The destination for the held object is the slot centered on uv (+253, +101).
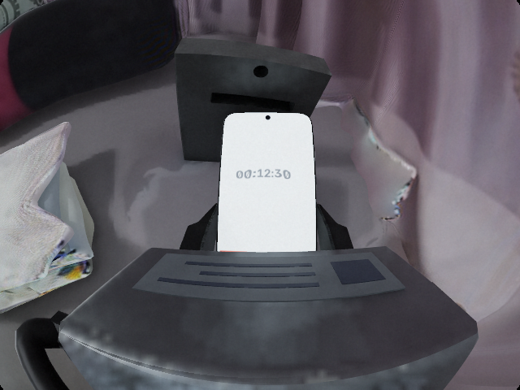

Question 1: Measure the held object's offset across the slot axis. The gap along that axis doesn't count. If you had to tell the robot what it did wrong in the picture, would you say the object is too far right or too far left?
I'd say it's too far right.
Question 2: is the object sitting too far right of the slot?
yes
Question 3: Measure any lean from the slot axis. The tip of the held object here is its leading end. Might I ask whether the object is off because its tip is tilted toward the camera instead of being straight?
Yes
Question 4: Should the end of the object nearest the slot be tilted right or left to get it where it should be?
left
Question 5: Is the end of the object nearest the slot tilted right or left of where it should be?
right
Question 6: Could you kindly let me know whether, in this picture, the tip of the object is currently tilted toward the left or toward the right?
The tip is tilted toward the right.
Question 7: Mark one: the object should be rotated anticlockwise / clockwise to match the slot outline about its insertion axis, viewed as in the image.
clockwise
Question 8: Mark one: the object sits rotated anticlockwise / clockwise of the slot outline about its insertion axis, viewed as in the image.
anticlockwise
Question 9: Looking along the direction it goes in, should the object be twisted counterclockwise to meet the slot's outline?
No.
